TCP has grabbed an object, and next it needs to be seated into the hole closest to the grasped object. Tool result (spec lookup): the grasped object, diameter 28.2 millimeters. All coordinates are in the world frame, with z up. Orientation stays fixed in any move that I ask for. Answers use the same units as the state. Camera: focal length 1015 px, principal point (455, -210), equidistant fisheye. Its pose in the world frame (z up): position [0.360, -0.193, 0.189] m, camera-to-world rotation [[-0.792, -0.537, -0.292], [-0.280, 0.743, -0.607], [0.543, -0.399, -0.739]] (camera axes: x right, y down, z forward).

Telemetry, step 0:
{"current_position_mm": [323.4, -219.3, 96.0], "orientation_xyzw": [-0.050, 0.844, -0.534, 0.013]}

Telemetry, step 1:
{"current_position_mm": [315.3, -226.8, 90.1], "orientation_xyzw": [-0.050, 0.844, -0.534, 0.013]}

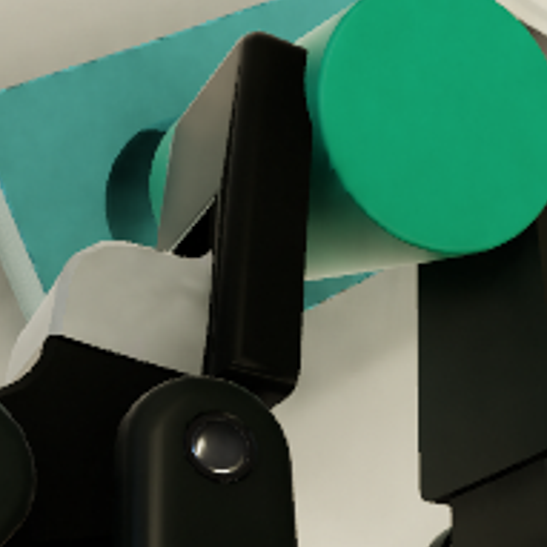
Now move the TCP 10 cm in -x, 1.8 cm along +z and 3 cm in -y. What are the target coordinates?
[215.3, -256.8, 108.1]

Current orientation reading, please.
[-0.050, 0.844, -0.534, 0.013]

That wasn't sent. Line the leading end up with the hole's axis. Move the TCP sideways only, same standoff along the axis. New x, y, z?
[317.2, -224.3, 90.1]

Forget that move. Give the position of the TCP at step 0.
[323.4, -219.3, 96.0]
